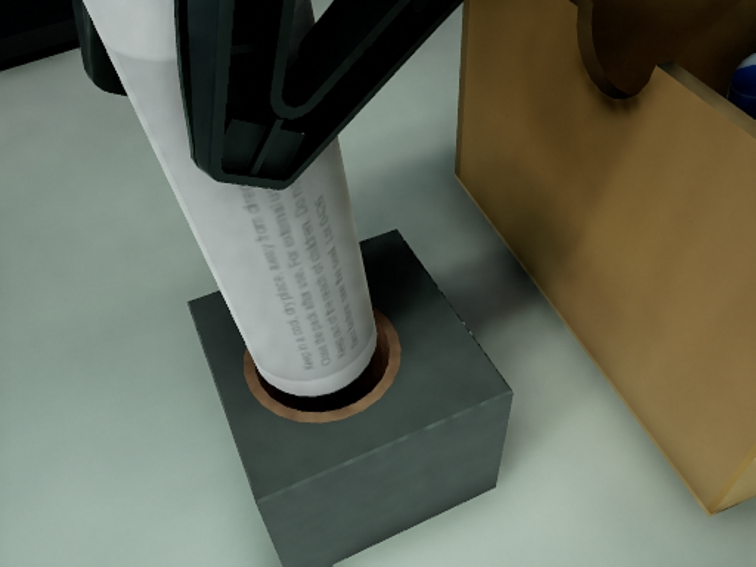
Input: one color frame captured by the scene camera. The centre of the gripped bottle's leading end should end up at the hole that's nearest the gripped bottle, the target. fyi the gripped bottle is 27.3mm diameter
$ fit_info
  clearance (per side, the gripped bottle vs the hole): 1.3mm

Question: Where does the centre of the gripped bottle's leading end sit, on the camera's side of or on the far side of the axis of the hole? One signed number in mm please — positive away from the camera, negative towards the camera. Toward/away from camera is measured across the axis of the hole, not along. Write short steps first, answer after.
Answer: Lower end at (316, 346), hole at (322, 353)
Gap along the axis ≈ 1.2 mm
Pushed straight in, it lands at (317, 349)
Its miss has a component of 4.9 px away from the camera
Scale that way ≈ 3.58 px/mm
Offset = 4.9 / 3.58 = 1.4 mm
Answer: 1.4

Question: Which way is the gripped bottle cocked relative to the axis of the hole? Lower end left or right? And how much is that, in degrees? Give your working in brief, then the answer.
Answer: Lower end at (316, 346)
30 mm back along its center line: (287, 256)
If it were straight, that would be at (298, 249)
The difference has a component of 12.3 px left
At about 5.36 px/mm, that's 12.3 / 5.36 = 2.3 mm
Its top leans asin(2.3 / 30) = 4° that way, so its lower end points right
Answer: right, 4°

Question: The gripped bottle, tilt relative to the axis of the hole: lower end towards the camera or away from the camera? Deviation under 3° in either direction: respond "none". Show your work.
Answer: If it were straight, the gripped bottle would be seen about 38° from end-on
It's seen about 36° from end-on
Its top leans 38 - 36 = 2° towards the camera, so its lower end points away from the camera
Answer: none

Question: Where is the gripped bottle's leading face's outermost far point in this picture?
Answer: (308, 300)

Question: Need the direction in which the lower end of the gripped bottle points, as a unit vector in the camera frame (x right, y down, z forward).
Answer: [0.11, 0.63, 0.77]
